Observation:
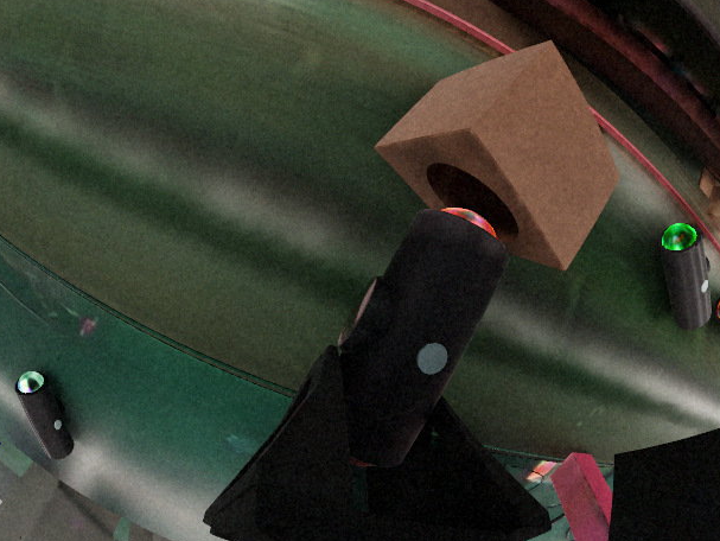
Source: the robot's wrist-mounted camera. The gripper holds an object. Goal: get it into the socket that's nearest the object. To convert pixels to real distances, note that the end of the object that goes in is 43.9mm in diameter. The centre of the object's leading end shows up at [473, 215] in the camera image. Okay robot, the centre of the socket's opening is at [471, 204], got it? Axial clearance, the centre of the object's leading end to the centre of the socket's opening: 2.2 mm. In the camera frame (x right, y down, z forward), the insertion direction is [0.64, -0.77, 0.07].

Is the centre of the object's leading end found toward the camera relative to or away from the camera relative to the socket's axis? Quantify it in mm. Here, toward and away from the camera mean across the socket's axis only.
3.2 mm away

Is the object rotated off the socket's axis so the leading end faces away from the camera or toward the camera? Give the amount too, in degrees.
1° away

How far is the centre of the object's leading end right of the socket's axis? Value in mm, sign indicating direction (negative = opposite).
3.8

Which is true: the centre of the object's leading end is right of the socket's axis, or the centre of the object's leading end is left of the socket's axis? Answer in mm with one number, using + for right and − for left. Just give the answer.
3.8

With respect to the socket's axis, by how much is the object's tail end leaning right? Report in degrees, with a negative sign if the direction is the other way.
12

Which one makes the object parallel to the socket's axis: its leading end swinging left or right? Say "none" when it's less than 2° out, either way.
Right
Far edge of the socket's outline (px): [460, 218]
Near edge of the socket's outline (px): [485, 184]
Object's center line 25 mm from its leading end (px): [448, 266]
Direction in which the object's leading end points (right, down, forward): [0.47, -0.88, 0.10]
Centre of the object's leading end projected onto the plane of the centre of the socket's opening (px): [476, 212]
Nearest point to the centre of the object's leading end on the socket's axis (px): [468, 208]
